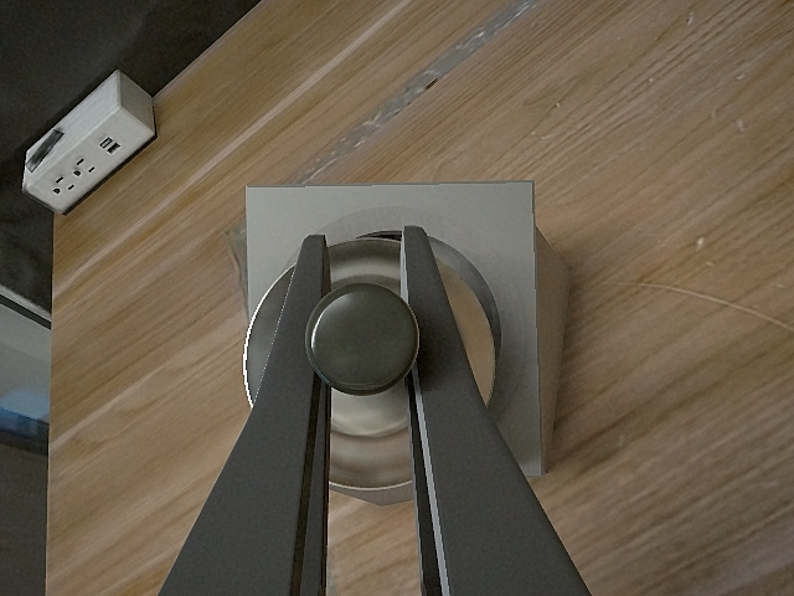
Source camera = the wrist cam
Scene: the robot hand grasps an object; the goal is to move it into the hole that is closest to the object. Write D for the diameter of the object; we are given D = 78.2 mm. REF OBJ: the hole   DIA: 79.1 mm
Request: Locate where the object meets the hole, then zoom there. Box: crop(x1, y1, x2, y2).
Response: crop(170, 136, 630, 596)
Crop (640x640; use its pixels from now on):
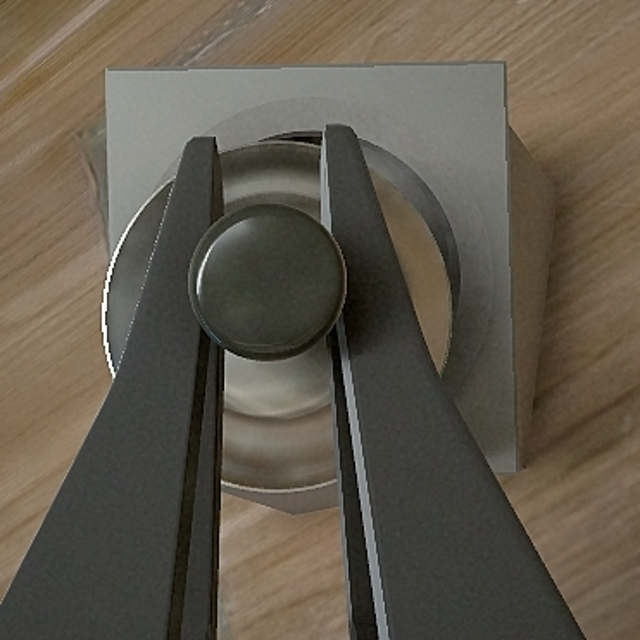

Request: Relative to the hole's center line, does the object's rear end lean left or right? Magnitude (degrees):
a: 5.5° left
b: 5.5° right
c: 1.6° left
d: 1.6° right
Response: c

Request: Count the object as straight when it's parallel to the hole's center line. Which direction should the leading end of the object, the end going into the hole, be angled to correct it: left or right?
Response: left

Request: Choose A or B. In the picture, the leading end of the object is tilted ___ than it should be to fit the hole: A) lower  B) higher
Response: A

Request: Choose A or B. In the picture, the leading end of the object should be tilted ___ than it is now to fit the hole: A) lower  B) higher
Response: B

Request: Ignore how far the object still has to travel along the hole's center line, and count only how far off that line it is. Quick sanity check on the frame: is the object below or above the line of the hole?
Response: Below

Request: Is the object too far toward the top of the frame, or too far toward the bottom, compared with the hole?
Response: Too far toward the bottom

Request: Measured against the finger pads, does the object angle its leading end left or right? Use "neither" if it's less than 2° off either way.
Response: neither

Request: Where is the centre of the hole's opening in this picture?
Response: [313, 279]

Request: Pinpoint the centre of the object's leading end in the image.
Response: [278, 312]

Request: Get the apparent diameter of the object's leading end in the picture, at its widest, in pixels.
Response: 350 px

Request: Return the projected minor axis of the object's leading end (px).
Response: 345 px

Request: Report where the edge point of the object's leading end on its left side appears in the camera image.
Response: [103, 313]

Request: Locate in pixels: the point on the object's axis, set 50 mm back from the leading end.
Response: [275, 306]

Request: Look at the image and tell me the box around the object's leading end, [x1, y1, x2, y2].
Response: [105, 143, 450, 490]

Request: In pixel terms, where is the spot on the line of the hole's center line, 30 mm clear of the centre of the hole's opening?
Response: [320, 284]

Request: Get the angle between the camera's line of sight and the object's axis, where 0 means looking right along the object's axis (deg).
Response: 1.4°

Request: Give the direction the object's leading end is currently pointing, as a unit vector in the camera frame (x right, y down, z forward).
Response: [-0.03, 0.12, 0.99]

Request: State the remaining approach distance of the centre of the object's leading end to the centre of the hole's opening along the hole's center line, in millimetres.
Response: Hard to tell when looking along the axis: about 31 to 56 mm. A side view would help.

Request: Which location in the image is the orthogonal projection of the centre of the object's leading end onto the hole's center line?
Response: [322, 286]

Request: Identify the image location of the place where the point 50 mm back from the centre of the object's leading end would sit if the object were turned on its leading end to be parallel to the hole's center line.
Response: [283, 336]

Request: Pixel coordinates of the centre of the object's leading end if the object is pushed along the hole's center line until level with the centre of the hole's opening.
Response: [276, 301]
